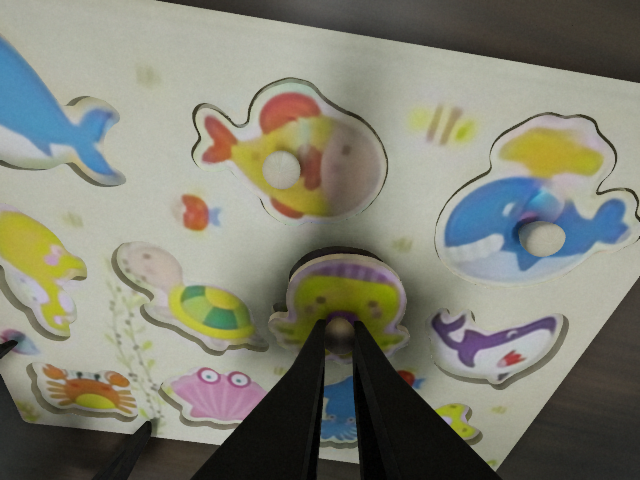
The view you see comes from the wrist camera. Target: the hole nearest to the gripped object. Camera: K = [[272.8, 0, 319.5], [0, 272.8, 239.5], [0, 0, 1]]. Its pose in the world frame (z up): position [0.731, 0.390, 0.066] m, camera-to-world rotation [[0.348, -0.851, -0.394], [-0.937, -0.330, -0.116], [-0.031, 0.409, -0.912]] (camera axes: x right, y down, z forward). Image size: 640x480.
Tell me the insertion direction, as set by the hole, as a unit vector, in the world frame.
[0.00, 0.00, -1.00]
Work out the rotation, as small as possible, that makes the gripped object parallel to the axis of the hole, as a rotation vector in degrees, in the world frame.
[-1, 4, 0]
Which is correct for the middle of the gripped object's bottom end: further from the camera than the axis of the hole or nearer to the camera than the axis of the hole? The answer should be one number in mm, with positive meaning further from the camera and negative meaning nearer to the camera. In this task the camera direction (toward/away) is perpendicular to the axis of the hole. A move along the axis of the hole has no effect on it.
-4.9
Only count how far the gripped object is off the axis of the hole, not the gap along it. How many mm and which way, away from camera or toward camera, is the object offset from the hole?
4.9 mm toward the camera.
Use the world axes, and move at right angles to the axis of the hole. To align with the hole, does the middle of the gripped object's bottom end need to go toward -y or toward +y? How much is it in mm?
0.9 mm -y
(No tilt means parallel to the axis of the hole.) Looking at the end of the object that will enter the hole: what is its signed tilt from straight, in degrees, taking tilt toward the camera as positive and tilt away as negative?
4°
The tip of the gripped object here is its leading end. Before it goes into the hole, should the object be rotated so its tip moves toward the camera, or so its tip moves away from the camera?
It should be rotated so its tip moves away from the camera.
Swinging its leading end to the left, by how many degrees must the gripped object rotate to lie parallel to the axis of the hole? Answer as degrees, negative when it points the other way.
1
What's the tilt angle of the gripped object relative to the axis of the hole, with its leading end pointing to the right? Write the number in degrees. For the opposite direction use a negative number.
1
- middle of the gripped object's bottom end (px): (341, 315)
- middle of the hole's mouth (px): (338, 306)
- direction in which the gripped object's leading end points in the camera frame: [0.04, -0.47, 0.88]
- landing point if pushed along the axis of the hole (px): (340, 297)
